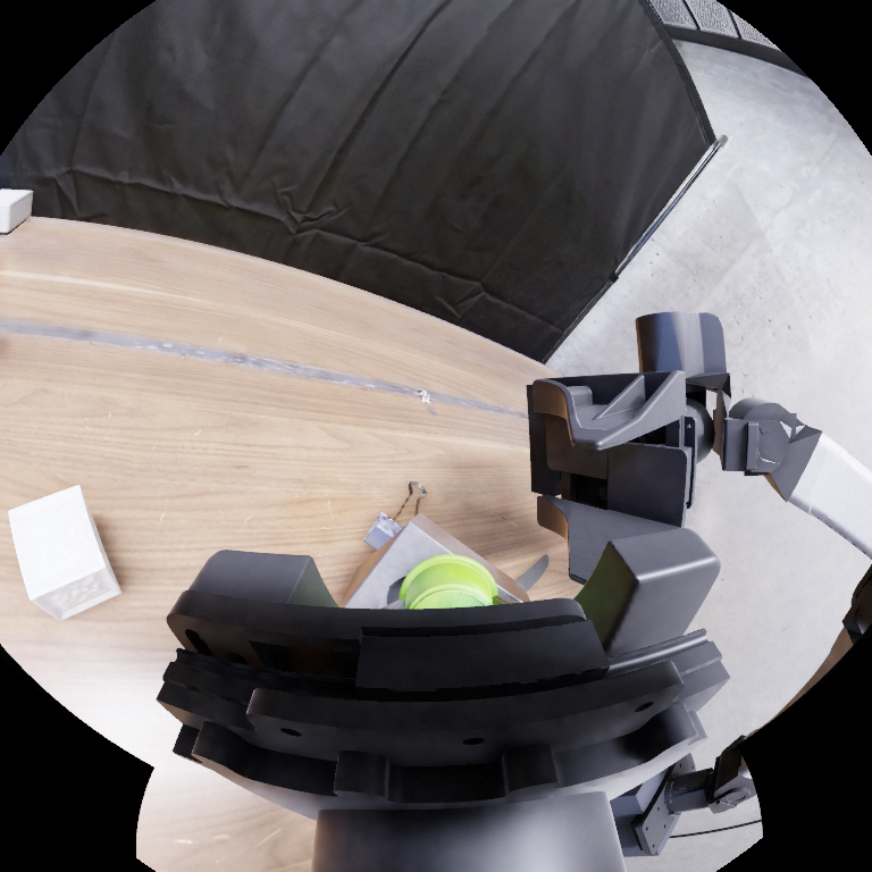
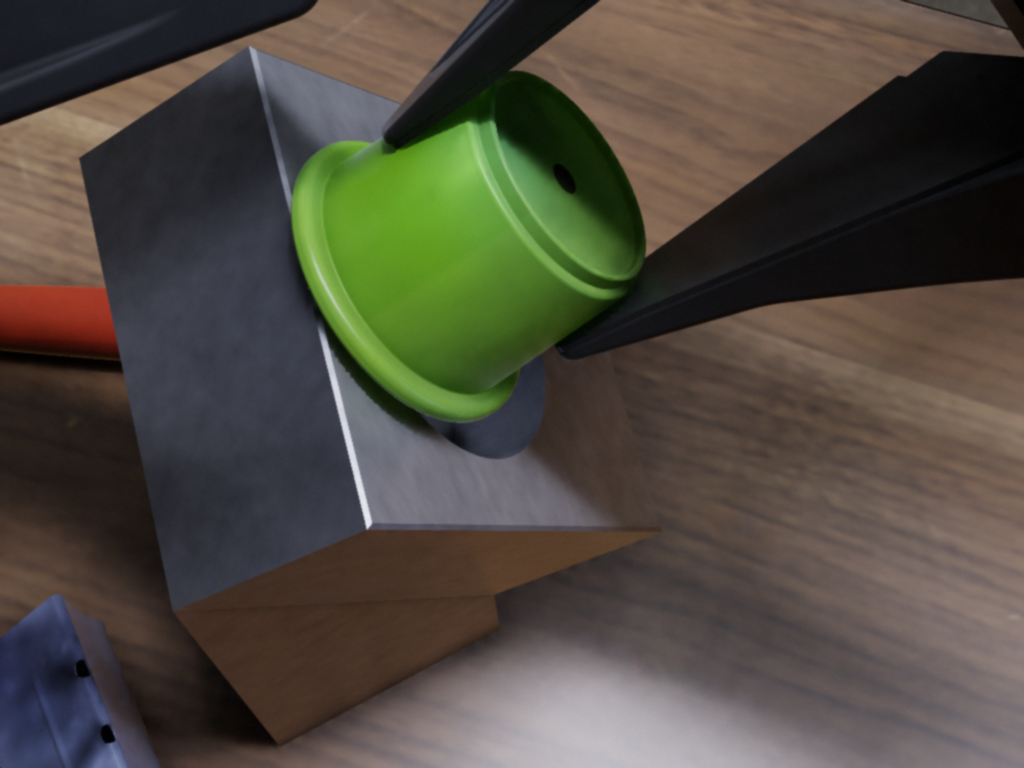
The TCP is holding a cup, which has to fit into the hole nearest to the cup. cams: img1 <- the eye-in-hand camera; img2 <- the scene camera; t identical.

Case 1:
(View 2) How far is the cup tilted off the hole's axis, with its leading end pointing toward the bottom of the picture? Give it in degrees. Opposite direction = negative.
5

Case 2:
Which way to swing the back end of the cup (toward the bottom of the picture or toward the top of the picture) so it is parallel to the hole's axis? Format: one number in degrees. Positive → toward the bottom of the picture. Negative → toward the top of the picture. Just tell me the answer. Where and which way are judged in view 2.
5

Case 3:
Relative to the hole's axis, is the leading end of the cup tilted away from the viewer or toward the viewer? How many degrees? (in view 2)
Away, 1°

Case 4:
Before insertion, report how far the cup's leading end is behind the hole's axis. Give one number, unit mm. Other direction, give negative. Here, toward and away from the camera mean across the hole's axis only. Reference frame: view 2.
-14.2

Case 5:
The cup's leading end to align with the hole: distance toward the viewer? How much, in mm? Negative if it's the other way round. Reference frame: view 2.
-14.2
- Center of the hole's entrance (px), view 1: (426, 618)
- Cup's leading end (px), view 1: (448, 601)
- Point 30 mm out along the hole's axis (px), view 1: (418, 643)
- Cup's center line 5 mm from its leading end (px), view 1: (449, 604)
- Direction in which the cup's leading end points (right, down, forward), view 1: [0.00, 0.10, 1.00]
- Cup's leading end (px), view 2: (406, 283)
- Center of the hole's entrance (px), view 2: (454, 315)
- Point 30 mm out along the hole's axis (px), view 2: (597, 244)
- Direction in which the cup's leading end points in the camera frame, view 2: [-0.74, 0.43, 0.51]
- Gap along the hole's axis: 3.0 mm
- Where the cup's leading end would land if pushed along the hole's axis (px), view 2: (392, 290)
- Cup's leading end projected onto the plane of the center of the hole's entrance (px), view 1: (449, 599)
